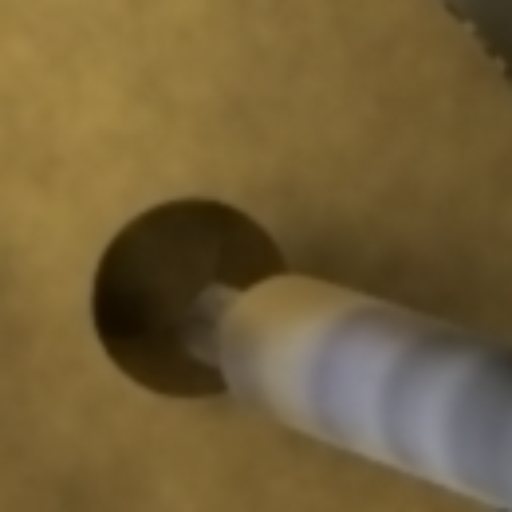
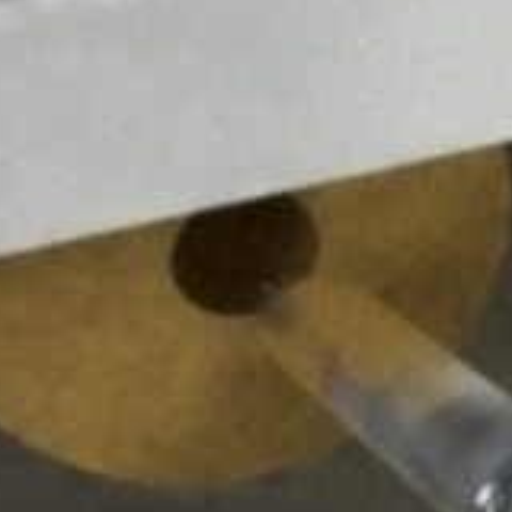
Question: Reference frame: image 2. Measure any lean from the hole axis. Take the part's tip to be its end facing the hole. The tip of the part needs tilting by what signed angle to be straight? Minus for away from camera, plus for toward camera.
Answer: +13°

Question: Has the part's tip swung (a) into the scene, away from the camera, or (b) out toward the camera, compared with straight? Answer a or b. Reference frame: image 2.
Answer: a

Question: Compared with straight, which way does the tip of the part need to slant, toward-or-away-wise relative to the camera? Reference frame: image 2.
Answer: Toward the camera
